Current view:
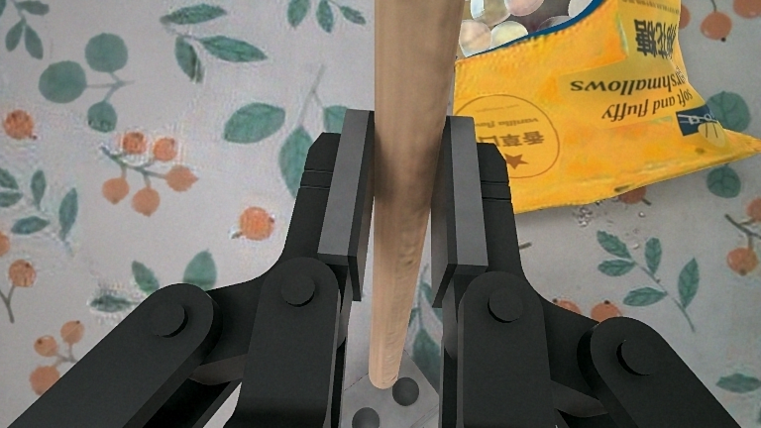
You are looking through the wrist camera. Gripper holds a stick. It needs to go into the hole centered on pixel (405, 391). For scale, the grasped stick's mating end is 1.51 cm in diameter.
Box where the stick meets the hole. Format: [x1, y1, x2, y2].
[330, 328, 430, 428]
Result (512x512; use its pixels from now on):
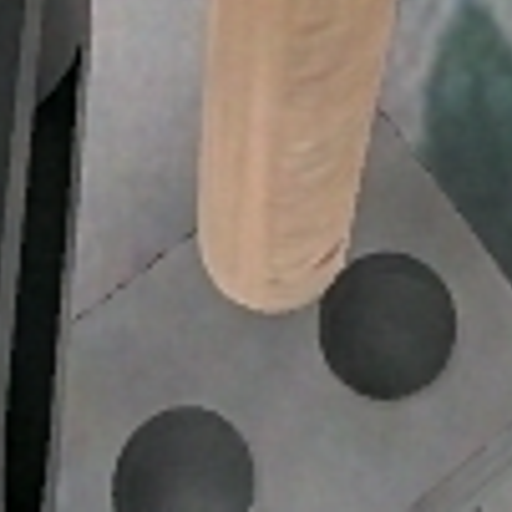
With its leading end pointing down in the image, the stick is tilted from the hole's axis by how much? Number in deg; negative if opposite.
4
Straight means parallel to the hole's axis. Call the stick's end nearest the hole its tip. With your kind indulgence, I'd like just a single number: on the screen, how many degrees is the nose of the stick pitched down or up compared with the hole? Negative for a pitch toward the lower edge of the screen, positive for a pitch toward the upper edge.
-4°
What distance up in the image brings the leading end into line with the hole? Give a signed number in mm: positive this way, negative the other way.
-1.4
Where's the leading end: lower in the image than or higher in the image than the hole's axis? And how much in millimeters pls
1.4 mm higher
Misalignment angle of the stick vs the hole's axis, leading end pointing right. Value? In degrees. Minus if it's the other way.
-7
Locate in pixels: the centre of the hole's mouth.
[387, 324]
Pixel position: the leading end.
[273, 237]
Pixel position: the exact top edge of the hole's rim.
[384, 250]
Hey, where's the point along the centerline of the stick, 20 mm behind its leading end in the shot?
[280, 163]
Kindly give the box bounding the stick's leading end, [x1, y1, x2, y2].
[199, 163, 347, 314]
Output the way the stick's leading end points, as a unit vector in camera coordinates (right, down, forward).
[-0.03, 0.65, 0.76]
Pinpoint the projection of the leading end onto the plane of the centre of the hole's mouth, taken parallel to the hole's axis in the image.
[297, 312]
